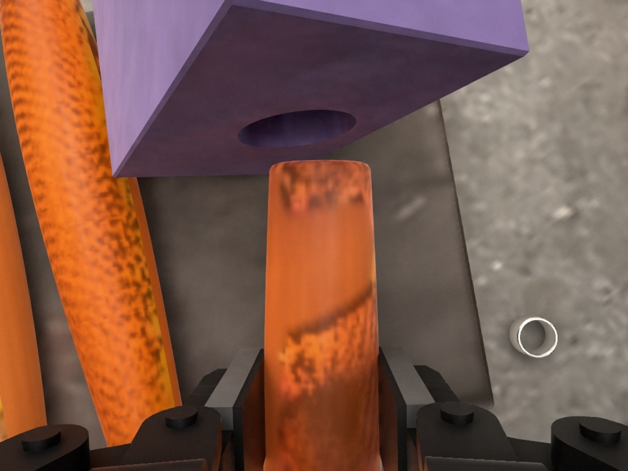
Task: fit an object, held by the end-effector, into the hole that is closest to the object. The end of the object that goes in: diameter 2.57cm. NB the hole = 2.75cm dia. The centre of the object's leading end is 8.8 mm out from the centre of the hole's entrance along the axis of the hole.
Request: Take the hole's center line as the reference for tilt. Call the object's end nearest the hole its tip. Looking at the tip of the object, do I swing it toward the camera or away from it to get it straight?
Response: Away
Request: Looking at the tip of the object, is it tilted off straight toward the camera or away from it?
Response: Toward
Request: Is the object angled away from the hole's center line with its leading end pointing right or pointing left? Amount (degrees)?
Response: 8° right
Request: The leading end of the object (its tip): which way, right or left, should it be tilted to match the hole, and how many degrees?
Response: Left, 8°
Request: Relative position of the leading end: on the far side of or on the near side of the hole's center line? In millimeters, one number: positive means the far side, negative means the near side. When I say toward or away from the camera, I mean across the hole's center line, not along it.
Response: -3
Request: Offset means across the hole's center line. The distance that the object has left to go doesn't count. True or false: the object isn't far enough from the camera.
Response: True
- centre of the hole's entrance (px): (297, 130)
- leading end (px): (319, 163)
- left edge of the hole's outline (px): (238, 139)
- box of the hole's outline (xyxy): [237, 109, 356, 147]
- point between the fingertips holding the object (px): (321, 397)
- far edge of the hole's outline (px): (300, 145)
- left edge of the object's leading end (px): (269, 163)
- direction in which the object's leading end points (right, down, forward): [-0.01, -1.00, -0.08]
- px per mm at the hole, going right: 4.3
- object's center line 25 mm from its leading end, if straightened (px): (335, 273)
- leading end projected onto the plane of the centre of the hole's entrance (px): (314, 125)
